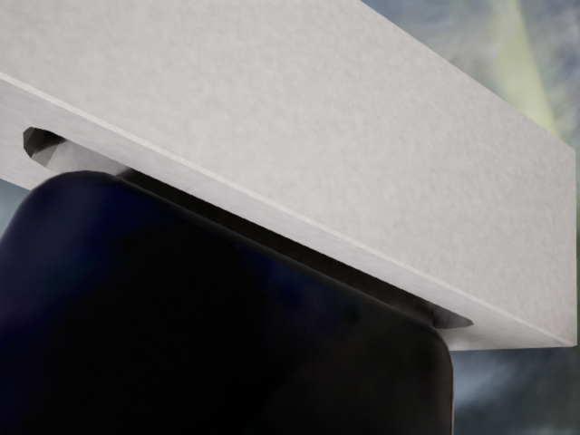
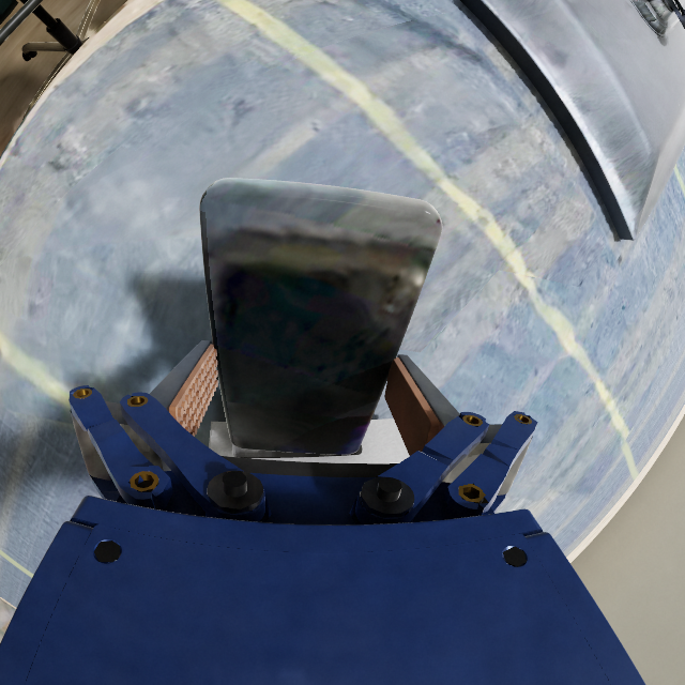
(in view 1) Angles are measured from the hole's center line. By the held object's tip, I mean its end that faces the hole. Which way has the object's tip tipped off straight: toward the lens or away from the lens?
Away from the lens, by 4°.
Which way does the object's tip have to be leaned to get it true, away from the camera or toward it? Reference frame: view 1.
Toward
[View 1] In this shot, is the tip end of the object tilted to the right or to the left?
It's tilted to the left.
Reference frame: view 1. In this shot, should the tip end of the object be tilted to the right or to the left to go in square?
It should be tilted to the right.
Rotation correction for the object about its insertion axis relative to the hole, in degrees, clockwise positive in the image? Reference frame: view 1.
-6
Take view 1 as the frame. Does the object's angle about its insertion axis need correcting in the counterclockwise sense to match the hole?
Yes.
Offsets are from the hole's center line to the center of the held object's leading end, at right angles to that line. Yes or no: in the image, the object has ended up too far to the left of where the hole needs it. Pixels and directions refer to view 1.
No
